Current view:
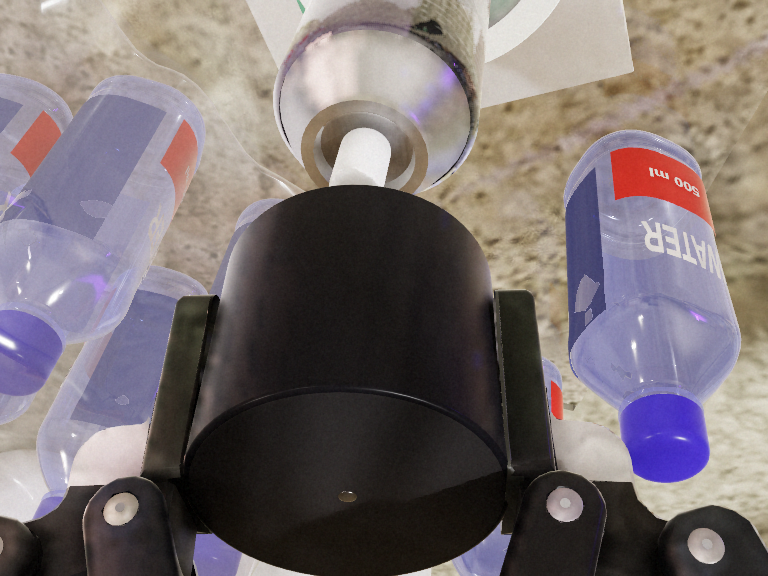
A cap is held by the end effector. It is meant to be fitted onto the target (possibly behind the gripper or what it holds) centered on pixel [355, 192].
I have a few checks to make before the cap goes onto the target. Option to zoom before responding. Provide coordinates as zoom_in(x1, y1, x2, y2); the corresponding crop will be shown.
zoom_in(100, 80, 500, 480)
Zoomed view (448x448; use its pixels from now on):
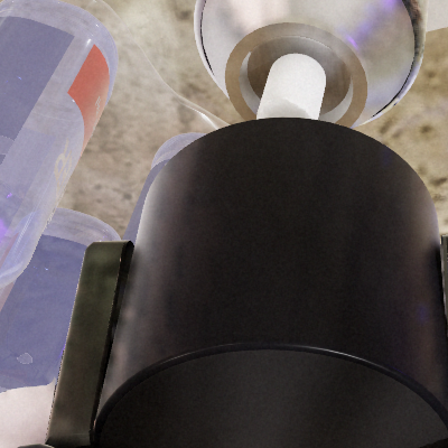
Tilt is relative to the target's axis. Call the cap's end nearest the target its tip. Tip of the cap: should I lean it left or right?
Right.
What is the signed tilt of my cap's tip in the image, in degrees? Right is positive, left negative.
-6°
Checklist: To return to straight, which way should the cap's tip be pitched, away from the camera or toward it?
The tip should be pitched 2° toward the camera.
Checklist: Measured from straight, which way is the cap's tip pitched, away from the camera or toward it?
The tip is pitched 2° away from the camera.
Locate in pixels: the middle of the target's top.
[285, 126]
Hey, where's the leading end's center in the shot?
[290, 236]
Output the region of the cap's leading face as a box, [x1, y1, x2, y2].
[143, 115, 438, 335]
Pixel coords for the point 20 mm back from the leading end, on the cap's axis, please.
[284, 321]
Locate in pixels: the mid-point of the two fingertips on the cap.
[288, 258]
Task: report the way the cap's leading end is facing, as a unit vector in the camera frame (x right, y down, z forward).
[0.02, -0.67, 0.74]
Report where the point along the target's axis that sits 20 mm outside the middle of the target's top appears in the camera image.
[269, 192]
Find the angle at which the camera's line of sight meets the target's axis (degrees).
38°
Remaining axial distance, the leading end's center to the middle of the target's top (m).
0.031 m
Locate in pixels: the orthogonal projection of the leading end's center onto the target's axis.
[258, 232]
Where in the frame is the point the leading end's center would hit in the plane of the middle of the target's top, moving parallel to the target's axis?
[313, 130]
